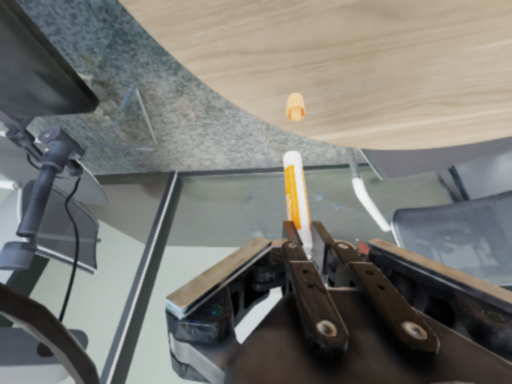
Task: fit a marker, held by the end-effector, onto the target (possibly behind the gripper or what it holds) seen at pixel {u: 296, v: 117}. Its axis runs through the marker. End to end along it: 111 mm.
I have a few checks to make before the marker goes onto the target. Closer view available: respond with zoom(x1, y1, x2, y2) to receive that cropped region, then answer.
zoom(240, 90, 350, 200)
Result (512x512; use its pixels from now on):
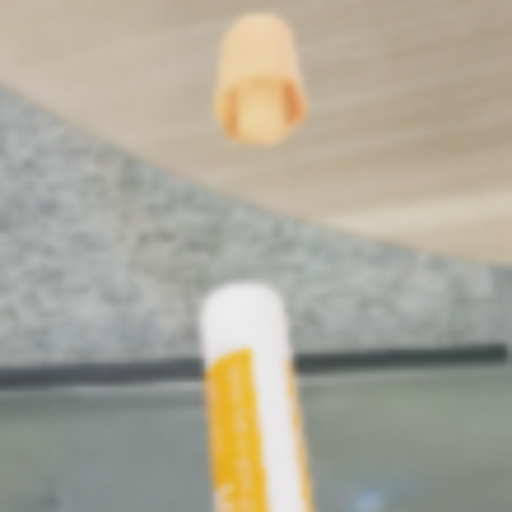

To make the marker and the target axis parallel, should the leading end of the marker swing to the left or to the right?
right

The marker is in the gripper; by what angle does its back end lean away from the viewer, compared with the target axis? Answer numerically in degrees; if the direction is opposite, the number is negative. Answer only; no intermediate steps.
-1

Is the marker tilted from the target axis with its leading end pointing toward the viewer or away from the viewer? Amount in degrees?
away, 1 degree

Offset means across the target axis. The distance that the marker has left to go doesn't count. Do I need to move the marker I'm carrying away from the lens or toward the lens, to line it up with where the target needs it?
I need to move it toward the lens.

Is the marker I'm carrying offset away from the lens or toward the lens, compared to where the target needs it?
It's offset away from the lens.

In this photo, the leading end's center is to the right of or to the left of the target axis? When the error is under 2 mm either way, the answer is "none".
left

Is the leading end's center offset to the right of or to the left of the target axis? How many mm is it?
left, 5.5 mm

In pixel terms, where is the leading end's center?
(242, 310)

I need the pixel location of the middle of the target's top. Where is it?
(261, 128)

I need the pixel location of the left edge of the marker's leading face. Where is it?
(201, 315)

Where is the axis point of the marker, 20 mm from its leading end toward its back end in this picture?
(250, 385)

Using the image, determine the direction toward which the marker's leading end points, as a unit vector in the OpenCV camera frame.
[0.01, -0.84, 0.54]

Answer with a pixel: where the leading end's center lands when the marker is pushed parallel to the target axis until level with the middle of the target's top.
(238, 198)
